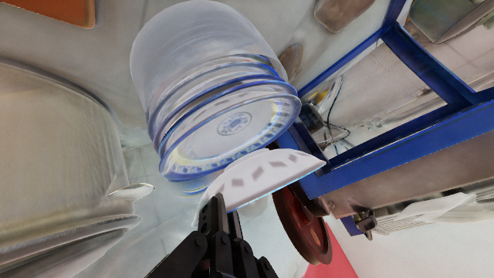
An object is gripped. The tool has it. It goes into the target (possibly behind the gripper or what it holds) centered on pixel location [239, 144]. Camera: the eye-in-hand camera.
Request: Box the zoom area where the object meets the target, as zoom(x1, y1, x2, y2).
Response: zoom(120, 30, 350, 260)
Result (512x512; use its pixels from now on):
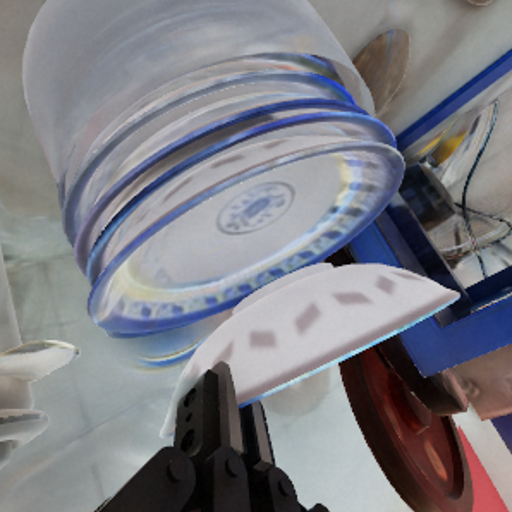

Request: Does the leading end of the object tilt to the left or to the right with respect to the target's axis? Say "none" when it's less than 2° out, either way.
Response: none

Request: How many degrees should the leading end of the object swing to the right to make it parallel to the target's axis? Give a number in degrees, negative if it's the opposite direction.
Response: -1

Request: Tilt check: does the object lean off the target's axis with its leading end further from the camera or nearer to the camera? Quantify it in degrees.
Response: Further, 1°

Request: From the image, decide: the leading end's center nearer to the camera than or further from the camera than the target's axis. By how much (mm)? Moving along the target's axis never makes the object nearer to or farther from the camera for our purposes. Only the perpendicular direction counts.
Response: Unclear from this view: probably between 25 mm further and 40 mm further. A closer look or another angle would help.
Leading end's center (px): [283, 289]
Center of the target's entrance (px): [266, 255]
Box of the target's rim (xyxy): [104, 152, 398, 323]
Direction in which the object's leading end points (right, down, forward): [-0.42, -0.85, 0.32]
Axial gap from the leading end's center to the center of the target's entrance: 16 mm
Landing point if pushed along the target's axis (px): [272, 268]
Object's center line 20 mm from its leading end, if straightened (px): [297, 318]
